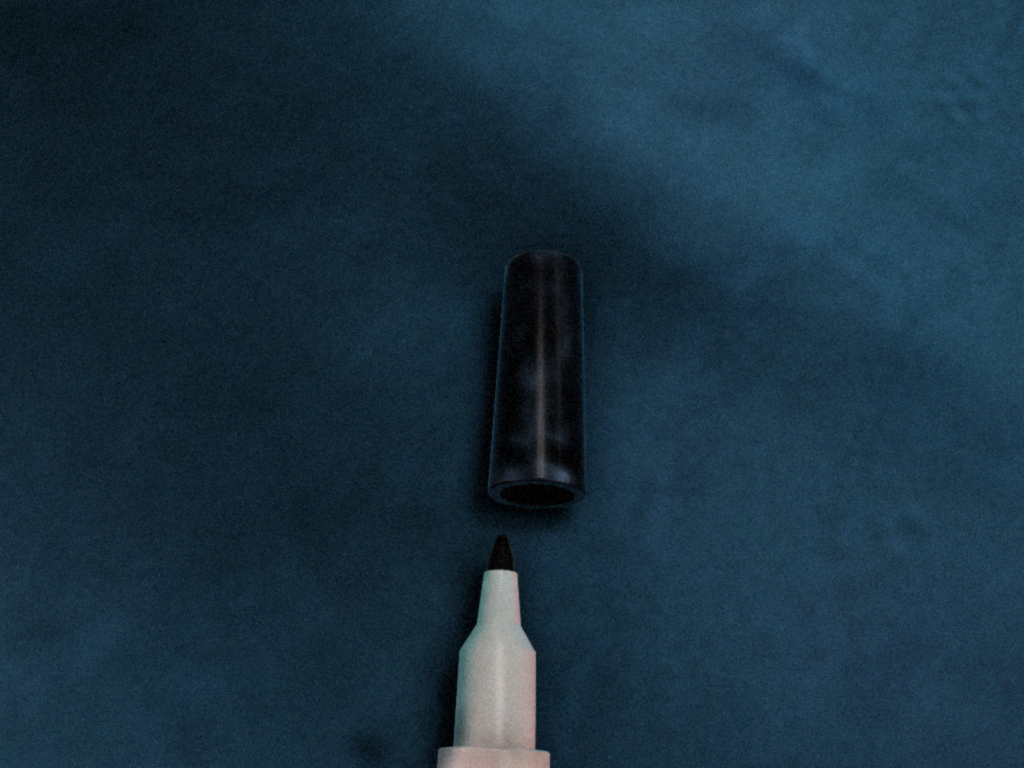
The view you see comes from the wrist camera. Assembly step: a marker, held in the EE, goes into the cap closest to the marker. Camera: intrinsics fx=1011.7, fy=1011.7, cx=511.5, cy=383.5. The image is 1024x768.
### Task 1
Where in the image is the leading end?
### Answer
[502, 535]
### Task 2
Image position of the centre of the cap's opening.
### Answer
[537, 495]
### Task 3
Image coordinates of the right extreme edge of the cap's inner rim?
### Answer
[574, 496]
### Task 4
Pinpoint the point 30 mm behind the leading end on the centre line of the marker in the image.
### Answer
[494, 735]
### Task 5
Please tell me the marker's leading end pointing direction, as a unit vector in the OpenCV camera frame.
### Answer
[0.03, -0.92, 0.39]
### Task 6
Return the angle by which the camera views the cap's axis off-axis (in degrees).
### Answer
73 degrees
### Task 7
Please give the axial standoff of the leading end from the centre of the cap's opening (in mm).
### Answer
8 mm
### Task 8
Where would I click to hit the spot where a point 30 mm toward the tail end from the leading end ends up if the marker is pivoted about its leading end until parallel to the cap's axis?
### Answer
[493, 735]
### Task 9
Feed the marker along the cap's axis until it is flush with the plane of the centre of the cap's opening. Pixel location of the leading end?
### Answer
[504, 486]
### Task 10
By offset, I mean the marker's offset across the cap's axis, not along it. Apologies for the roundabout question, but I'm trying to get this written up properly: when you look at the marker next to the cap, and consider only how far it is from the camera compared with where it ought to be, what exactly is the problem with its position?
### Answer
It's too close to the camera
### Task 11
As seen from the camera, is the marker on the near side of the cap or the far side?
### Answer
near
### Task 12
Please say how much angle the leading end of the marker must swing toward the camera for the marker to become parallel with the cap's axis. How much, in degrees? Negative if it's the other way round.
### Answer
0
